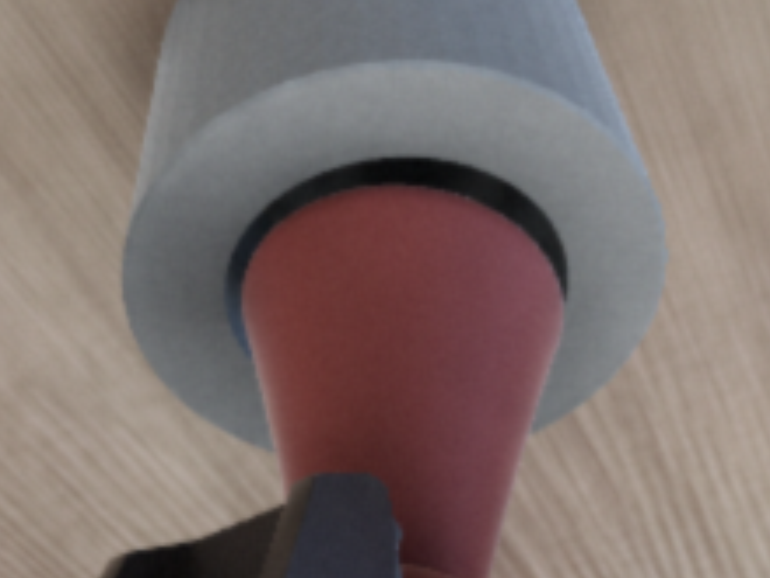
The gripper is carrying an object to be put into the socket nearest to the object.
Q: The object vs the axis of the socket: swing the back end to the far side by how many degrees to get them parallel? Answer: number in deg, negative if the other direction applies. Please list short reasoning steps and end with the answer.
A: If it were straight, the object would be seen about 43° from end-on
It's seen about 45° from end-on
Its back end leans 45 - 43 = 2° to the far side, so its leading end points to the near side
Final answer: -2
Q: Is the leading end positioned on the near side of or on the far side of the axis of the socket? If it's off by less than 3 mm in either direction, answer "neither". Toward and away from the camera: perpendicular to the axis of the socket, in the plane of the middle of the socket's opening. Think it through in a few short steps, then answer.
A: Leading end at (402, 299), socket at (397, 295)
Gap along the axis ≈ 3.2 mm
Pushed straight in, it lands at (400, 281)
Its miss has a component of 13.6 px to the near side
Scale that way ≈ 5.9 px/mm
Offset = 13.6 / 5.9 = 2.3 mm
Final answer: neither
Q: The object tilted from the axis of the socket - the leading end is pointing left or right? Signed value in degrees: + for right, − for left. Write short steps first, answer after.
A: Leading end at (402, 299)
20 mm back along its center line: (391, 430)
If it were straight, that would be at (415, 426)
The difference has a component of 24.2 px left
At about 9.21 px/mm, that's 24.2 / 9.21 = 2.6 mm
Its back end leans asin(2.6 / 20) = 7° that way, so its leading end points right
Final answer: 7
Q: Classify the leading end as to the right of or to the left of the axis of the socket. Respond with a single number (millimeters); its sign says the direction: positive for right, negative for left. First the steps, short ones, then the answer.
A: Leading end at (402, 299), socket at (397, 295)
Gap along the axis ≈ 3.2 mm
Pushed straight in, it lands at (400, 281)
Its miss has a component of 4.5 px right
Scale that way ≈ 7.99 px/mm
Offset = 4.5 / 7.99 = 0.6 mm
Final answer: 0.6
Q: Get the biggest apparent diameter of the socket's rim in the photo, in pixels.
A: 345 px
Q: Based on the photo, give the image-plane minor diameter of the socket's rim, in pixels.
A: 254 px
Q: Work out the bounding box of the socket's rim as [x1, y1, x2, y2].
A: [224, 156, 567, 412]
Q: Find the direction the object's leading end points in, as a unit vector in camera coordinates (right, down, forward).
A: [0.07, -0.61, 0.79]
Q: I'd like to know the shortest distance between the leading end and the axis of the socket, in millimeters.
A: 2.4 mm
